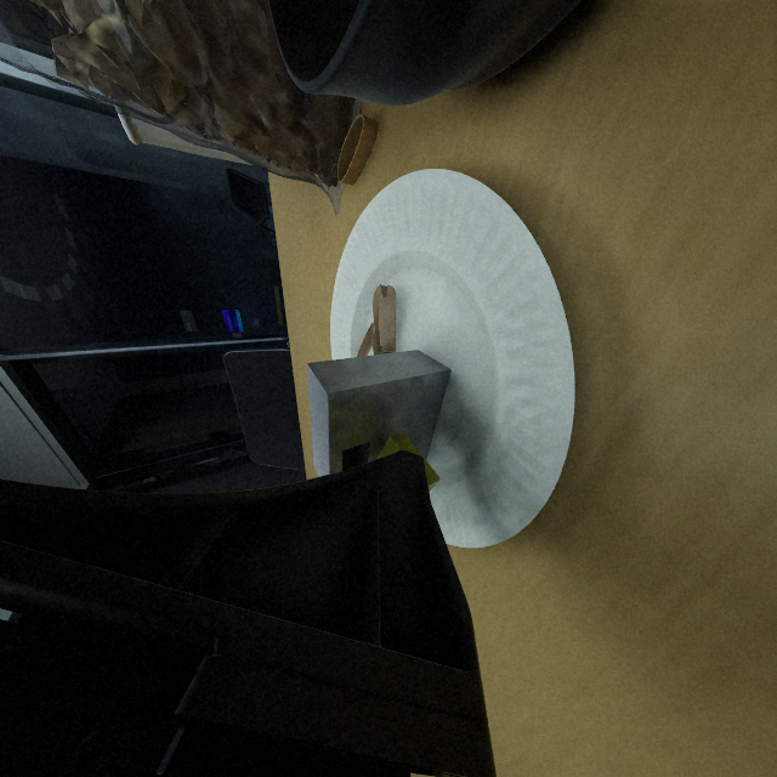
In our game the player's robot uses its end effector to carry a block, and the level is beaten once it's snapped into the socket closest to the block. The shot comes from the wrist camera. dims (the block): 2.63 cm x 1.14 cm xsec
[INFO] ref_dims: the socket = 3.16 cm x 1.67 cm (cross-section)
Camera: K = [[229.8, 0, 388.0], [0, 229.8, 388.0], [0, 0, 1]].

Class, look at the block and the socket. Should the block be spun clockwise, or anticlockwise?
anticlockwise

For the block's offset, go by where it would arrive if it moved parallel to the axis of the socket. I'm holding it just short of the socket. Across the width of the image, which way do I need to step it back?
To the left.

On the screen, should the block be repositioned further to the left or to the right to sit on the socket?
It should be repositioned further to the left.

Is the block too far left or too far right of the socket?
right

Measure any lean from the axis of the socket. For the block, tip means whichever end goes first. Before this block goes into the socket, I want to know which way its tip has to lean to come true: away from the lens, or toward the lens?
Away from the lens

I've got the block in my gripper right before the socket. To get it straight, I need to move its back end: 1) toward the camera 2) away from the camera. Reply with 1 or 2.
1

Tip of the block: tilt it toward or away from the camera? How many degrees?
Away, 12°
